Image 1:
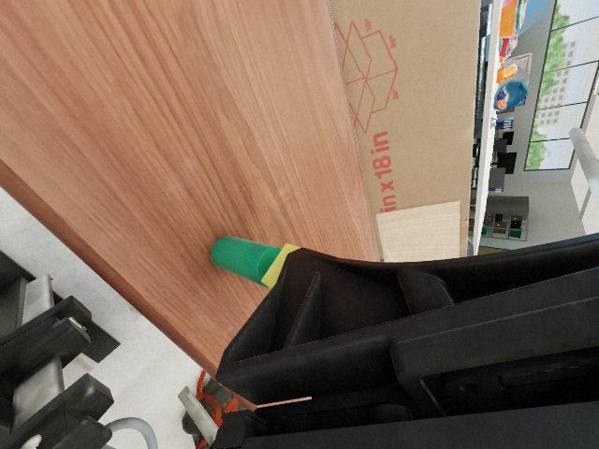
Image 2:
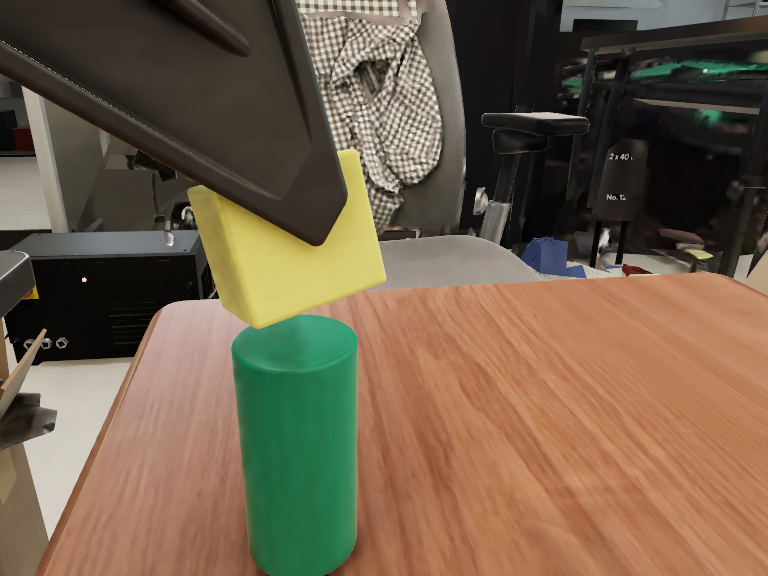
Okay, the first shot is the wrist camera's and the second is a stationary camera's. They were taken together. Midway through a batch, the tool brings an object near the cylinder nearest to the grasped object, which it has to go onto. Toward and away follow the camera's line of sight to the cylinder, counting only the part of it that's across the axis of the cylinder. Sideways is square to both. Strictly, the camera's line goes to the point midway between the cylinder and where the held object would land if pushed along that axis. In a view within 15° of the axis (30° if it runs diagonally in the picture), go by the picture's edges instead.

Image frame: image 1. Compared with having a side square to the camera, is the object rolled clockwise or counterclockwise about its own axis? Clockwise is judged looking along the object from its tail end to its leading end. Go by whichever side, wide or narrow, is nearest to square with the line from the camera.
clockwise
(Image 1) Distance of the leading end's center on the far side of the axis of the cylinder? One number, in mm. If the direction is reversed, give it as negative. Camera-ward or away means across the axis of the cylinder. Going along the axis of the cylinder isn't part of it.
2.8
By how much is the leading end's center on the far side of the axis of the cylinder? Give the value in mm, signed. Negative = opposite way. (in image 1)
2.8
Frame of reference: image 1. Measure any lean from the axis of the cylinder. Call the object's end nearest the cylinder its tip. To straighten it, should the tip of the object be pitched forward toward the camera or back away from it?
The tip should be pitched forward toward the camera.
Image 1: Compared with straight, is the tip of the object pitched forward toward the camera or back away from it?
The tip is pitched back away from the camera.
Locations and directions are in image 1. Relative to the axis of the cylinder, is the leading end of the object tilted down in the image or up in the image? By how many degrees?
5.8 deg up
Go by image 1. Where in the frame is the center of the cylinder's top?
(273, 267)
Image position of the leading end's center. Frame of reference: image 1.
(287, 271)
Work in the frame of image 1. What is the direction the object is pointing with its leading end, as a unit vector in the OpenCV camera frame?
[-0.55, -0.10, 0.83]
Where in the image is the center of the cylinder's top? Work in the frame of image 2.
(295, 338)
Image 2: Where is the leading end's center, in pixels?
(301, 296)
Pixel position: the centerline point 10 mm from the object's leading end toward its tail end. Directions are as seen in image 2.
(289, 254)
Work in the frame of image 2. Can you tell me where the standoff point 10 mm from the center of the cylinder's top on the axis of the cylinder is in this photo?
(293, 299)
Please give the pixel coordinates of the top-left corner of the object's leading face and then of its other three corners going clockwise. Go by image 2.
(222, 309), (336, 269), (389, 282), (255, 332)
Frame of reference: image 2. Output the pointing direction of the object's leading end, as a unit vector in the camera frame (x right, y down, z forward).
[0.23, 0.94, 0.25]
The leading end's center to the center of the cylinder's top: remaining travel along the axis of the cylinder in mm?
11.5 mm
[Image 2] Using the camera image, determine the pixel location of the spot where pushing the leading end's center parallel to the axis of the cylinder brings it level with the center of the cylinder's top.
(303, 342)
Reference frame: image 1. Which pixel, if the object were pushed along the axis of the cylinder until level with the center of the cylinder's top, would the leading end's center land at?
(276, 267)
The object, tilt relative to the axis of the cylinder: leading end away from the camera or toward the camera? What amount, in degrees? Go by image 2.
9.0 deg toward
